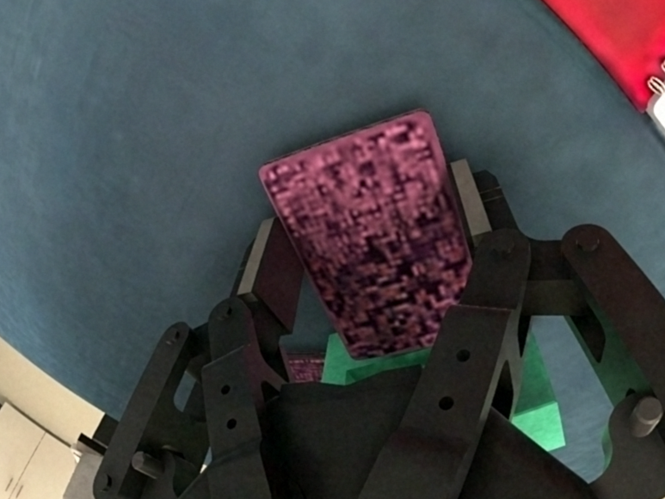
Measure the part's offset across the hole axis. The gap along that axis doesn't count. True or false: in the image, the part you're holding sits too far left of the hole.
False
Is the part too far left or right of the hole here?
right
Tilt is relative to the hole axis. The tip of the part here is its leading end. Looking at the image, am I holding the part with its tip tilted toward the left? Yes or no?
Yes
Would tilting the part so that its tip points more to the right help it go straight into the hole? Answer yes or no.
yes
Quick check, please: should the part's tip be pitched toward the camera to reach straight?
No
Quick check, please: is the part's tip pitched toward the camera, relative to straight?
Yes
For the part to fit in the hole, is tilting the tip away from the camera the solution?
Yes
